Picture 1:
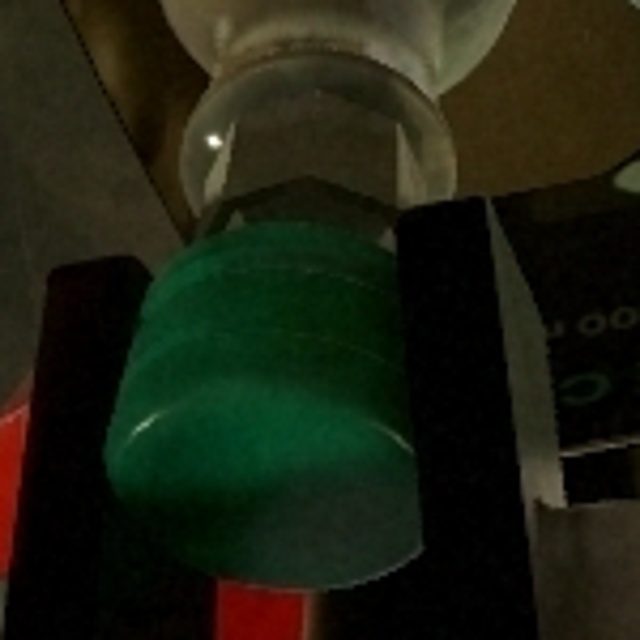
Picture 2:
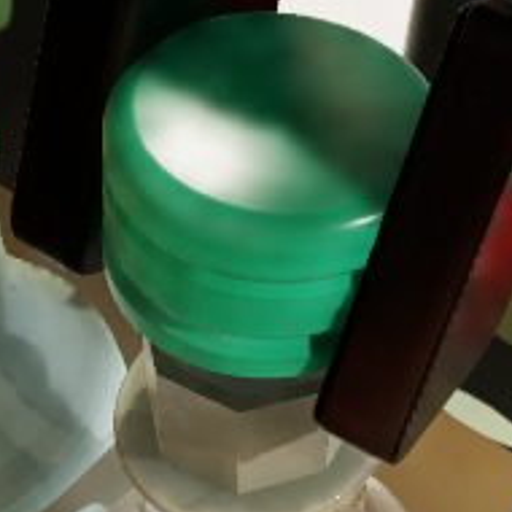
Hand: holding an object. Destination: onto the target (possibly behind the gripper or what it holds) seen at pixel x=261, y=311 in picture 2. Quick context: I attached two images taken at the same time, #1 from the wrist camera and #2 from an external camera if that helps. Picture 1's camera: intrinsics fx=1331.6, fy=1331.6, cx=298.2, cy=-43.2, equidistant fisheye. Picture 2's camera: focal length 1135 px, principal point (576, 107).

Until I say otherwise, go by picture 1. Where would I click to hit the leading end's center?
(297, 341)
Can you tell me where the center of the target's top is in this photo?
(308, 273)
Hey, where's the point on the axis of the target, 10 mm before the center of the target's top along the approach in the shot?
(301, 352)
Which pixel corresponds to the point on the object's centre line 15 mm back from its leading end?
(277, 484)
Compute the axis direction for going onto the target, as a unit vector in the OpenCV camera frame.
[0.06, -0.43, 0.90]
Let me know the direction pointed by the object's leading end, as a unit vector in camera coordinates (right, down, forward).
[0.09, -0.47, 0.88]
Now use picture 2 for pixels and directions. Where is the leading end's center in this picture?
(268, 251)
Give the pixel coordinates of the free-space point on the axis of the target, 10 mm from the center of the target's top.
(263, 238)
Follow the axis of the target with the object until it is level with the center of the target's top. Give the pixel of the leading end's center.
(265, 313)
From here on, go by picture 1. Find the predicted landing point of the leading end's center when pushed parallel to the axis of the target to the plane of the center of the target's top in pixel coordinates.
(303, 274)
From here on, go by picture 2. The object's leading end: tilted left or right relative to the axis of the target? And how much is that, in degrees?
Left, 3°
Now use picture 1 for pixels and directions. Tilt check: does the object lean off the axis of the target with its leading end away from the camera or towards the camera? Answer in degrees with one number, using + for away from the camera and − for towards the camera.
-3
